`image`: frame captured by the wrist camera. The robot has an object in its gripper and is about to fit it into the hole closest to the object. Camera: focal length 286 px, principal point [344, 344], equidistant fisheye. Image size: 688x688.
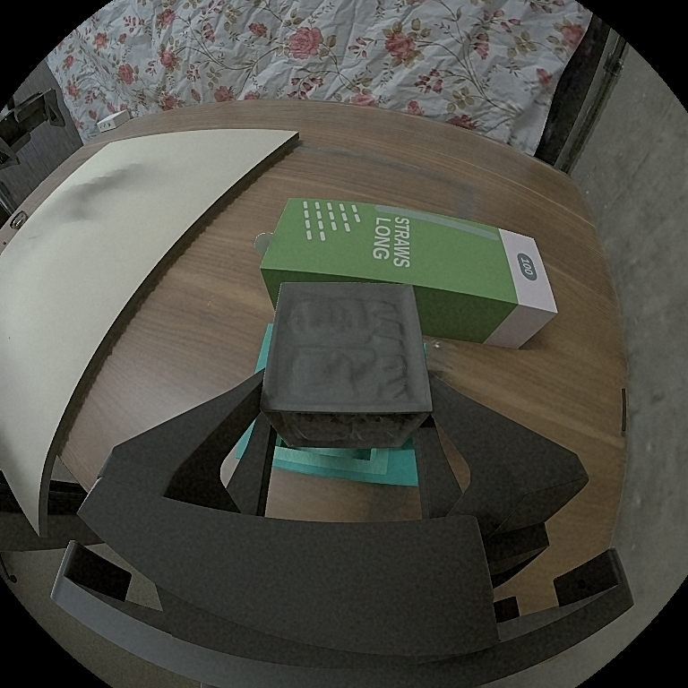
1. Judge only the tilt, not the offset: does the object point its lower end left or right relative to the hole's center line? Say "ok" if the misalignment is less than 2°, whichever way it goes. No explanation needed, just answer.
ok
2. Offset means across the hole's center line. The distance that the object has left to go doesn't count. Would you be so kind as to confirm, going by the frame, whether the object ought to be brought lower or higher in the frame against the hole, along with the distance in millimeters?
Lower, 1.9 mm
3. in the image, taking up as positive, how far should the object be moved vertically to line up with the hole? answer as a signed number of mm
-1.9 mm
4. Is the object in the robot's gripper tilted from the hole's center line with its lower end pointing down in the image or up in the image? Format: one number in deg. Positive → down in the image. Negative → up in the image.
7
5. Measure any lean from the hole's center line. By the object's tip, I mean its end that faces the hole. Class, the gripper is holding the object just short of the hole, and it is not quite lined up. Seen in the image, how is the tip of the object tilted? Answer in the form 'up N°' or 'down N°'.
down 7°
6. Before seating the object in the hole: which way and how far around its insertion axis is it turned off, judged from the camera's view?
counterclockwise 7°
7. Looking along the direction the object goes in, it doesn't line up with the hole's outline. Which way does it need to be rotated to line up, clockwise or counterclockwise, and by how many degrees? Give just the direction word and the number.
clockwise 7
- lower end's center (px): [344, 396]
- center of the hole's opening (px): [329, 403]
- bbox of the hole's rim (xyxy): [269, 349, 385, 461]
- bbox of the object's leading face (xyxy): [287, 350, 400, 448]
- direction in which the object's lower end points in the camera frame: [-0.01, 0.54, 0.84]
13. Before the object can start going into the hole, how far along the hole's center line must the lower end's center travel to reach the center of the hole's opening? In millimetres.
Unclear when looking along the axis: probably 0 to 9 mm. A side view would settle it.
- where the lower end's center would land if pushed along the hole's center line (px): [344, 399]
